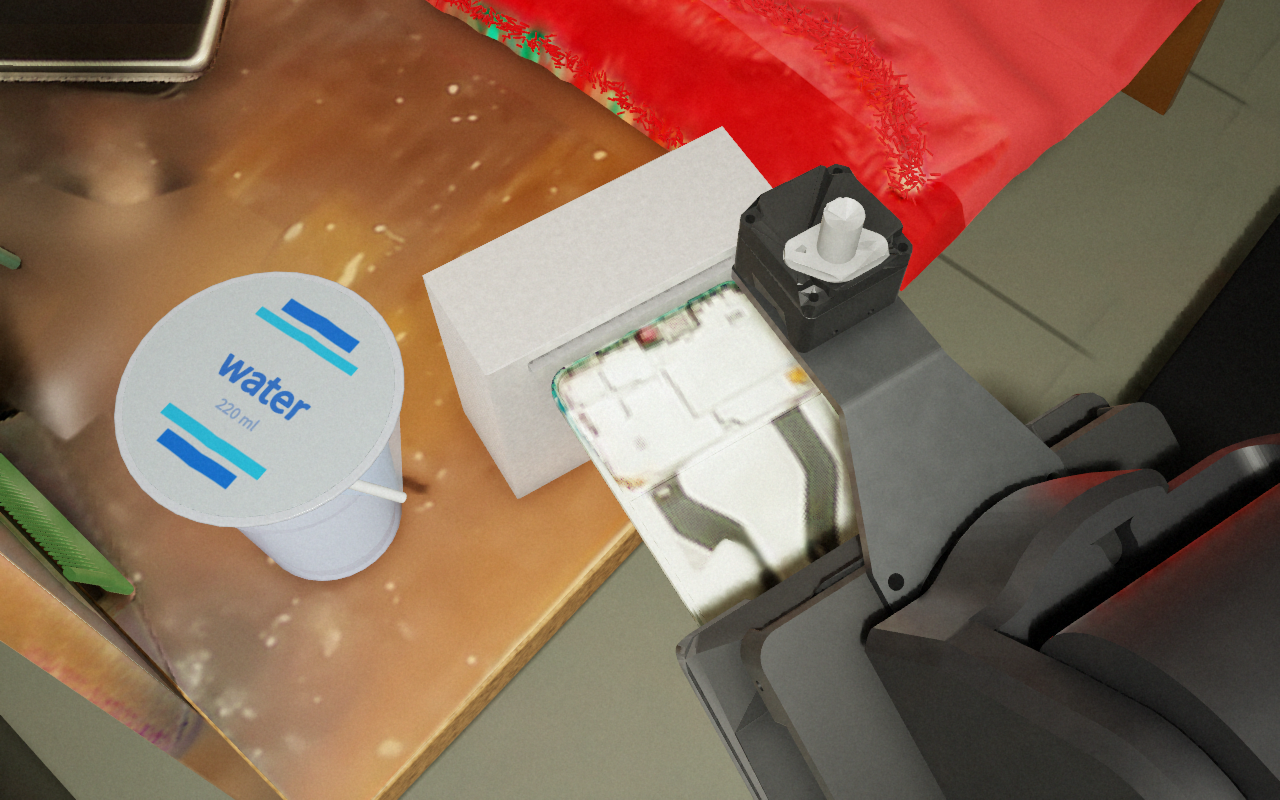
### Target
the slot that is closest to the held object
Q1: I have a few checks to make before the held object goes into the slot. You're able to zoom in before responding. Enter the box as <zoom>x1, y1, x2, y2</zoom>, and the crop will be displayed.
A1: <zoom>450, 120, 930, 600</zoom>
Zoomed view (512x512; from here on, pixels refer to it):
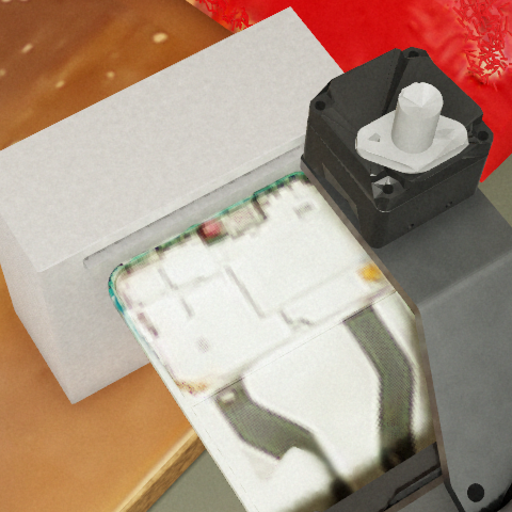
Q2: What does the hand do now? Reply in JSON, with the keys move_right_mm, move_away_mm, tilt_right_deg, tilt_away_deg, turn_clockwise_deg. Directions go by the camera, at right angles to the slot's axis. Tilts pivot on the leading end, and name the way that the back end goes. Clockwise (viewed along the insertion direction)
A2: {"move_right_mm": 0.4, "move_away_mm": -9.0, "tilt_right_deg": 1, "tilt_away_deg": -4, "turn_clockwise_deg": -1}
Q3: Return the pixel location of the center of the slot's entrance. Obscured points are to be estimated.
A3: [197, 205]
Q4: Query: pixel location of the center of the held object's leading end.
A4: [206, 220]
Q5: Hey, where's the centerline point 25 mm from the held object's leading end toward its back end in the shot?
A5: [253, 288]
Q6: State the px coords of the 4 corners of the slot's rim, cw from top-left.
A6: [82, 258], [306, 141], [305, 154], [85, 270]
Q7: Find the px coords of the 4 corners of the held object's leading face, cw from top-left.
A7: [108, 268], [300, 166], [299, 175], [109, 277]
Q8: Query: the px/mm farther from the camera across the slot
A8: 1.7
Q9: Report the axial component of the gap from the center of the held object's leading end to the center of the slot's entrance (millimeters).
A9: 1
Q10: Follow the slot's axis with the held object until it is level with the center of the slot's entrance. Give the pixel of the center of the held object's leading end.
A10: [204, 218]
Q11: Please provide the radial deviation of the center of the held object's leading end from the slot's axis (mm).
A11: 9
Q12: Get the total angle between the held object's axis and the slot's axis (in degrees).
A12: 4
